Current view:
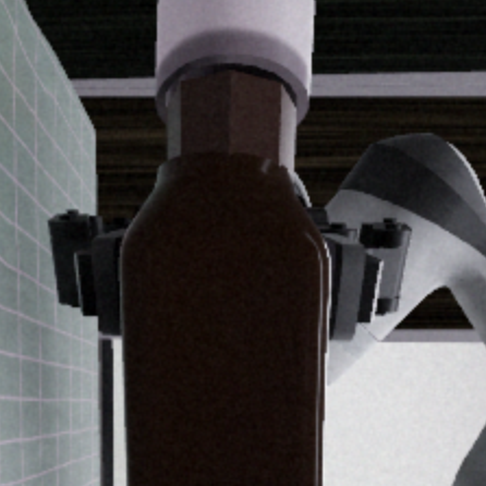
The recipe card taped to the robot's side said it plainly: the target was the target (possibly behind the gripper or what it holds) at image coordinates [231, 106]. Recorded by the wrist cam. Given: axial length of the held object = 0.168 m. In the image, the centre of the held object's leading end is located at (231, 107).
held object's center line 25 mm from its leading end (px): (230, 221)
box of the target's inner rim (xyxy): [165, 63, 298, 139]
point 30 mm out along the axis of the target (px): (229, 236)
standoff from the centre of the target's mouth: 2.1 mm
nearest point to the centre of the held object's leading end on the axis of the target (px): (231, 115)
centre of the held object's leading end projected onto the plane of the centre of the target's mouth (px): (231, 97)
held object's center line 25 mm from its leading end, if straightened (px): (229, 219)
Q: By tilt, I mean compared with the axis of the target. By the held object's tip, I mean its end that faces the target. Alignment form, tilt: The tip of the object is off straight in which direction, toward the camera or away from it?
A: The tip is off straight by 3° toward the camera.
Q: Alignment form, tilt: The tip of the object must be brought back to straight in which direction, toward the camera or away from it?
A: The tip must be brought back 3° away from the camera.
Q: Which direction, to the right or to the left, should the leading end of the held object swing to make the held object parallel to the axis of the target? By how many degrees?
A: 1 degree right
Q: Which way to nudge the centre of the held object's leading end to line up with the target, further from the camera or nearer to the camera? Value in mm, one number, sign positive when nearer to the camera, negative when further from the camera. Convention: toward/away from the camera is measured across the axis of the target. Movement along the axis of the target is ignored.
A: -3.4
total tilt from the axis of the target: 3 degrees
